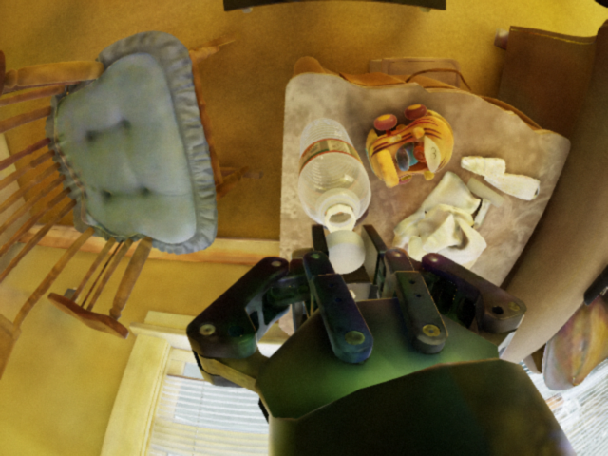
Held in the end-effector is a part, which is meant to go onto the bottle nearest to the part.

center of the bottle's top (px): x=340, y=222
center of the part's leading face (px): x=341, y=247
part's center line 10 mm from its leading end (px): x=343, y=258
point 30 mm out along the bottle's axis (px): x=346, y=249
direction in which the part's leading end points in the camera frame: [-0.02, -0.58, 0.82]
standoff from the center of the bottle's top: 33.1 mm
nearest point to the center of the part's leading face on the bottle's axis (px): x=346, y=253
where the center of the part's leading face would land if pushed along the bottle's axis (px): x=336, y=217
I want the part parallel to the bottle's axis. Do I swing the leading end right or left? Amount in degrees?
right, 1 degree
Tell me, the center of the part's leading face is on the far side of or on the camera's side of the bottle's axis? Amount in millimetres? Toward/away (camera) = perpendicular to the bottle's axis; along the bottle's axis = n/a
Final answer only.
camera's side, 5.6 mm
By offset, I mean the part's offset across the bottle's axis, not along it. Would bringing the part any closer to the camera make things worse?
Yes
